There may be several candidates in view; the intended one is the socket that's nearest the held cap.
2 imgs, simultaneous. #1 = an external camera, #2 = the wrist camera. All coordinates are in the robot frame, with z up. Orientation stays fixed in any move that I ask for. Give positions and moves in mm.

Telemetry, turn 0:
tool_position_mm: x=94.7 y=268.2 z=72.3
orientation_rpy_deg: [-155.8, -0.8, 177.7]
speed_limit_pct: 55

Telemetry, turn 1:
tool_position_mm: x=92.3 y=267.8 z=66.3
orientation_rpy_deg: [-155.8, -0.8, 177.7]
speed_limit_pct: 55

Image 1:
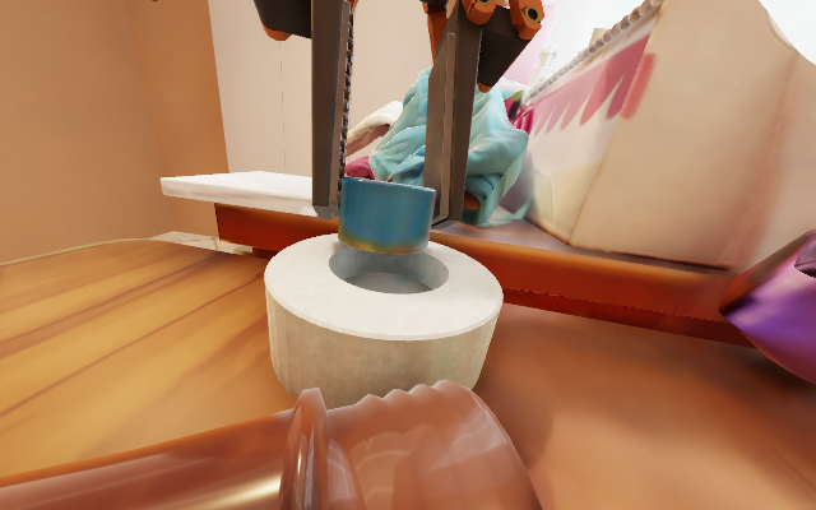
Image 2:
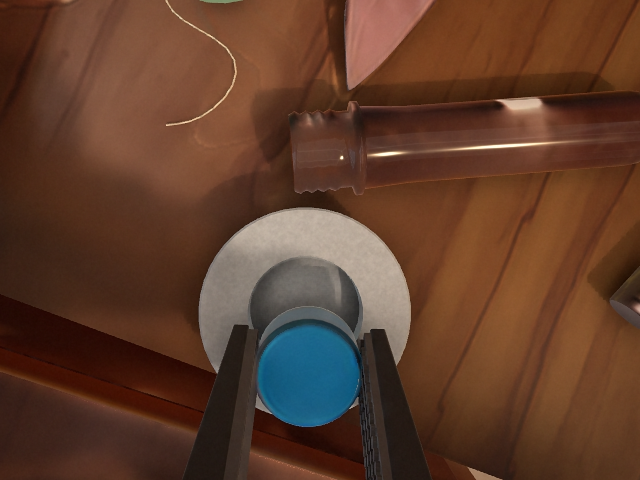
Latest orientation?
[-155.8, -0.8, 177.7]

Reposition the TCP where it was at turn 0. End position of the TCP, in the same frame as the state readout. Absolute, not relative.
x=94.7 y=268.2 z=72.3

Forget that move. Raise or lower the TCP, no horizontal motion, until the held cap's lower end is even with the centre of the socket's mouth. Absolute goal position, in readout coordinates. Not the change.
x=92.3 y=267.8 z=63.1
